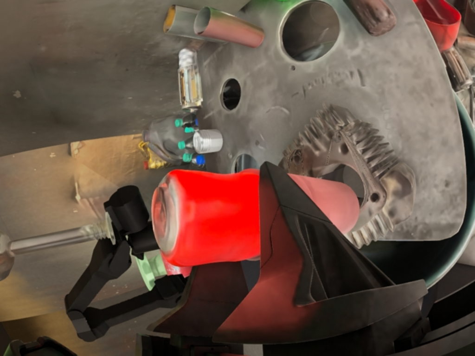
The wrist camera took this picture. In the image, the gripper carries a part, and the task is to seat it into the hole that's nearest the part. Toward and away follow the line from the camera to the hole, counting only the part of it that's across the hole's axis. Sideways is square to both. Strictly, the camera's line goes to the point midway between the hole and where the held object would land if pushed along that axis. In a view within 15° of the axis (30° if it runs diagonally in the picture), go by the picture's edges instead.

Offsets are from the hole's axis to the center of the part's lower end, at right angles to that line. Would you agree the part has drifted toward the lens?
No

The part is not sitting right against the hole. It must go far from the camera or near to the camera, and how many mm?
Near to the camera, by 7.8 mm.

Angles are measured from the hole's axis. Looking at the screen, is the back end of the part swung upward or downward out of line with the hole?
upward

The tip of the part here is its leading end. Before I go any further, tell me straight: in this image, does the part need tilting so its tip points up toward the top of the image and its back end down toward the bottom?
Yes

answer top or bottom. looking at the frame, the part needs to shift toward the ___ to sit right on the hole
top
